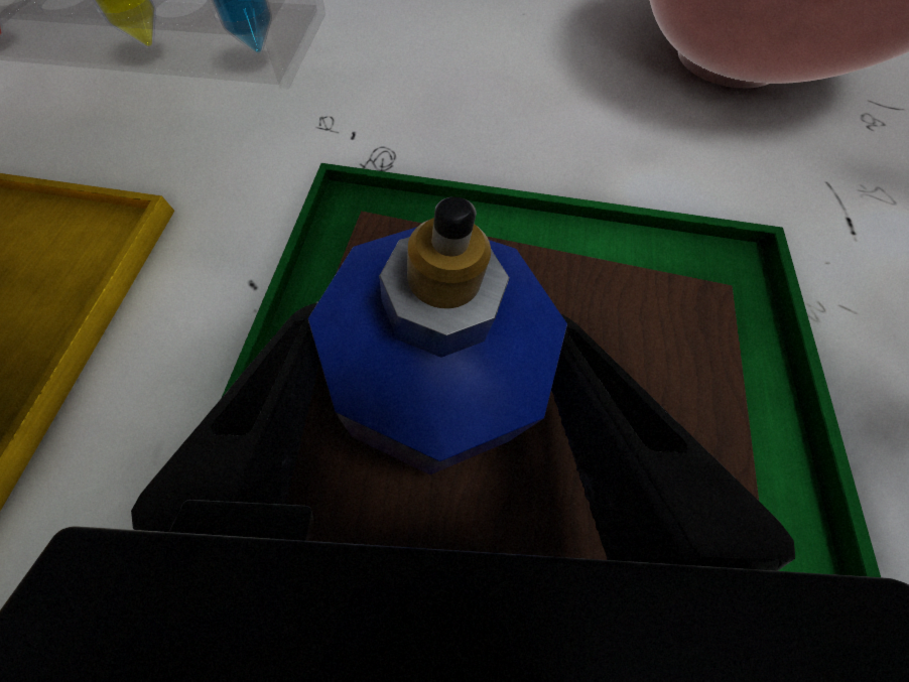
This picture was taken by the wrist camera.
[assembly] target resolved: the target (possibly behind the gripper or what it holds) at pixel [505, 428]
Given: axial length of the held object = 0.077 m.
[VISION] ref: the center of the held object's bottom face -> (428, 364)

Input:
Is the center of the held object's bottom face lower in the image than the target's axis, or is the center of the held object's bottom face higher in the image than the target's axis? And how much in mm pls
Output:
20.5 mm higher
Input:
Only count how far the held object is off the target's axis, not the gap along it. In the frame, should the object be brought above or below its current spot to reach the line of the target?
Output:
Below
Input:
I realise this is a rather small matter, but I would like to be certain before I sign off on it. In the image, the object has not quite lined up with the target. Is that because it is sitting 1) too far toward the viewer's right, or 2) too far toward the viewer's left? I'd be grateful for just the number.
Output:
2
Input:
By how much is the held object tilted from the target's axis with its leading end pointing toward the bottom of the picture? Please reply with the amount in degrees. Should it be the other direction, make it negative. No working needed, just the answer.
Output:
3
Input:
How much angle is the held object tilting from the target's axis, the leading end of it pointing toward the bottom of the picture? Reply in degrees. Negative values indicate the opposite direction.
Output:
3
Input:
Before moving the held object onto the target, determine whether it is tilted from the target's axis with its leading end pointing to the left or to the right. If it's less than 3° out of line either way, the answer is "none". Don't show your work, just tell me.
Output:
none
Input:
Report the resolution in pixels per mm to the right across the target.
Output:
3.1
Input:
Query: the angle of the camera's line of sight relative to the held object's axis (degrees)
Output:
20
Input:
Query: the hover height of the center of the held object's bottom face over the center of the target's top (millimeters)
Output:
5.1
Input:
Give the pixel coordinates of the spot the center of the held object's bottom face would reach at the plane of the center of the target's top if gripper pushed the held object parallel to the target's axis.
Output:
(427, 368)
